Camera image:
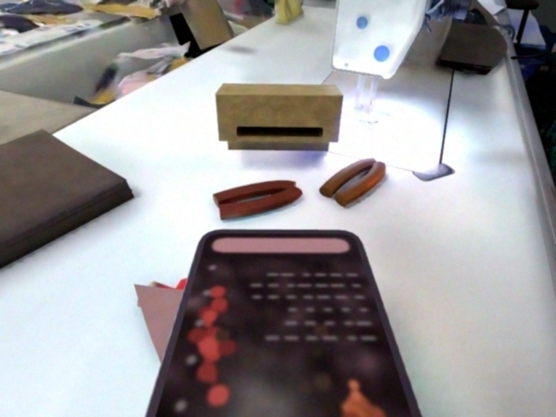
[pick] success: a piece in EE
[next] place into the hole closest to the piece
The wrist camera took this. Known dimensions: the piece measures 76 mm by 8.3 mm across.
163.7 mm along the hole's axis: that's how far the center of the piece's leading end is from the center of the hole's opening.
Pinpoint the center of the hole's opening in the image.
[279, 132]
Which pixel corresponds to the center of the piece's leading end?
[280, 234]
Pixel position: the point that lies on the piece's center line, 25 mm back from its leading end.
[281, 269]
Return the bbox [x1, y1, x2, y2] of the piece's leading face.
[212, 227, 347, 241]
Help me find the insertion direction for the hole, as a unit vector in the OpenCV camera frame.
[0.00, -0.50, 0.87]
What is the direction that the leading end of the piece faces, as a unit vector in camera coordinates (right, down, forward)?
[0.00, -0.53, 0.85]
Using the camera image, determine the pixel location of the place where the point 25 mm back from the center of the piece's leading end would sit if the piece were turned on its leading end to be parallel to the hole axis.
[280, 267]
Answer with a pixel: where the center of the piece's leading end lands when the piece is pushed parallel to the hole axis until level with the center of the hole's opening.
[279, 132]
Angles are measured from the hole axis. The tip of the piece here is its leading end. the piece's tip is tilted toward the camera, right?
yes
